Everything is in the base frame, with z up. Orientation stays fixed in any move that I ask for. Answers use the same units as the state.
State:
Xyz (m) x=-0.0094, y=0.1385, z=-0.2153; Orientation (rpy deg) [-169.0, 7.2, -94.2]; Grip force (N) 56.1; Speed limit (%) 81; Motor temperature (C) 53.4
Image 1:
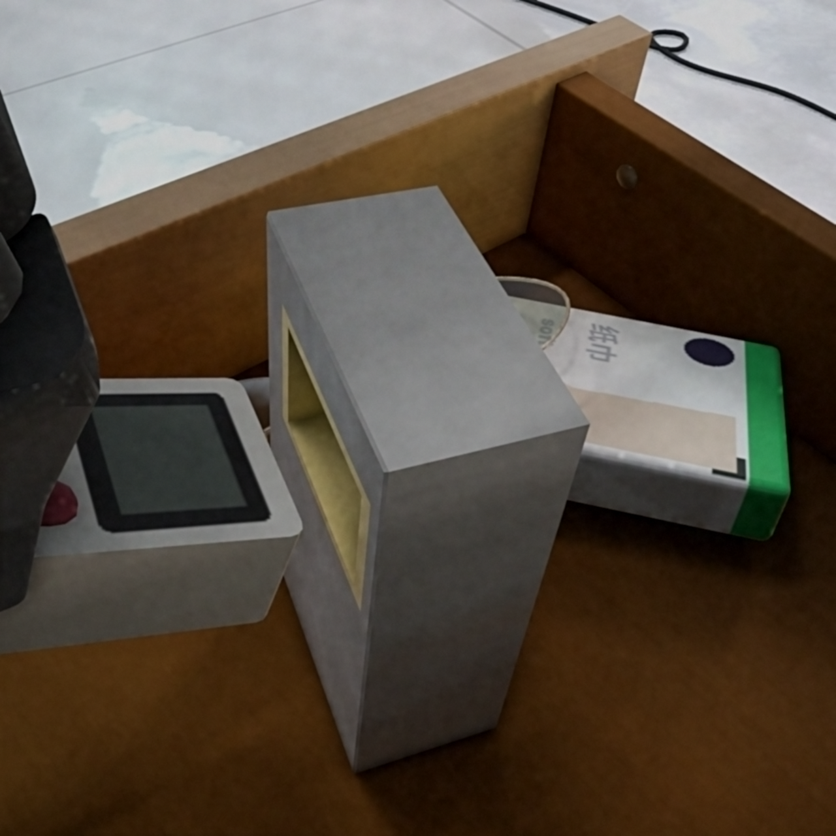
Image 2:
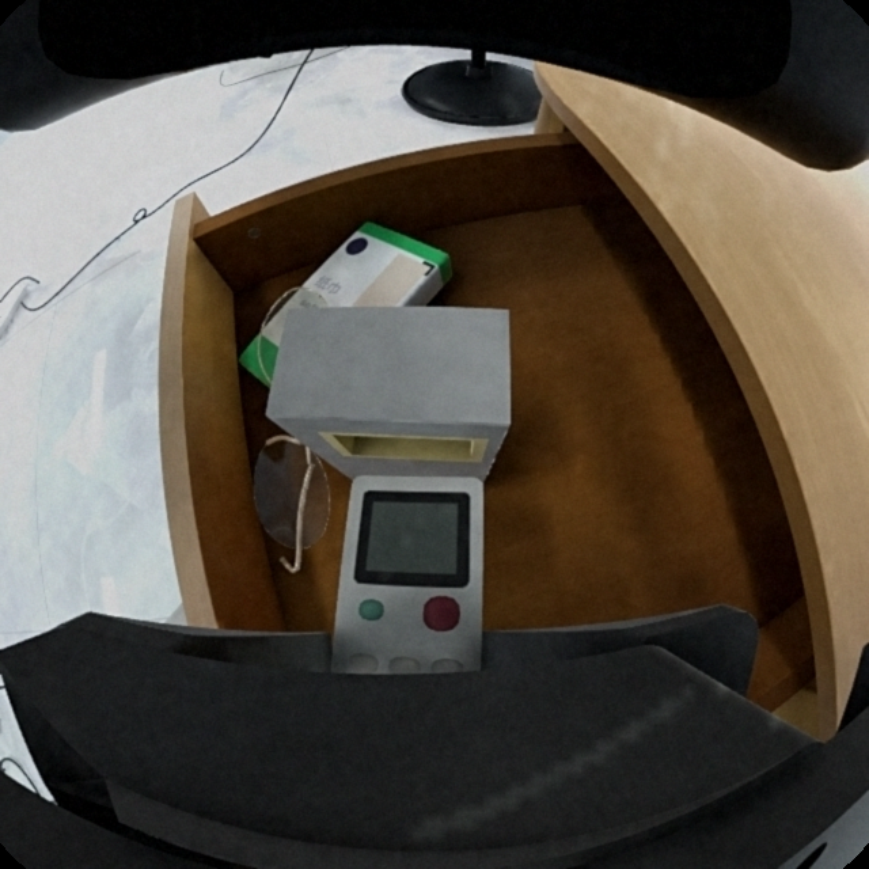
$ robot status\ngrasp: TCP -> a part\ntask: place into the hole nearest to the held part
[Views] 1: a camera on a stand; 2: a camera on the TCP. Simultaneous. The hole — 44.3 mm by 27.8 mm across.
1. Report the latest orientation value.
[-169.0, 7.2, -94.2]

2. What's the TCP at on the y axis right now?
0.1385
